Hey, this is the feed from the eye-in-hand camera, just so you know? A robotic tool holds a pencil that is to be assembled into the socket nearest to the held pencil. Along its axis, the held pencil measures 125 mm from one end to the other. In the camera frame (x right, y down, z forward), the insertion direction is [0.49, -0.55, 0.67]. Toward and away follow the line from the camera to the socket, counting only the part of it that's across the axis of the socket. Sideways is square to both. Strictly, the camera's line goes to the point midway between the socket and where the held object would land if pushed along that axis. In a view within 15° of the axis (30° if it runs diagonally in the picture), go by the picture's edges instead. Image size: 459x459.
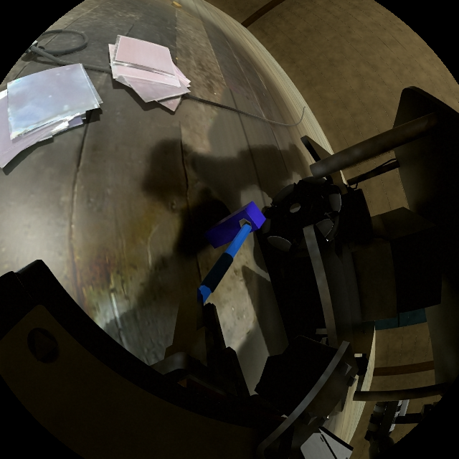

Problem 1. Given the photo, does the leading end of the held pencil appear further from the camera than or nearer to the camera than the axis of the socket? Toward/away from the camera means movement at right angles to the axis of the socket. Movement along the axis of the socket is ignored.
Nearer

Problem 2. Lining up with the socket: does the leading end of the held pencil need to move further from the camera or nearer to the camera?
Further

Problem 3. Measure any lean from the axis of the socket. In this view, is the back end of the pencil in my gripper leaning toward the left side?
No

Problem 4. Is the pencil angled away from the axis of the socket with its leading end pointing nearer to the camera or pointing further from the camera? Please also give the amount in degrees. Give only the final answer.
0 degrees

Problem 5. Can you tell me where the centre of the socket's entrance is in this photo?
[245, 224]

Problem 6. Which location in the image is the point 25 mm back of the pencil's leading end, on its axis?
[237, 243]

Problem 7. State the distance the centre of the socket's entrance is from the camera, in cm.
20.0 cm

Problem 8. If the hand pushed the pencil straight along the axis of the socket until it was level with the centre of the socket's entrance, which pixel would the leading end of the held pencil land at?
[249, 224]
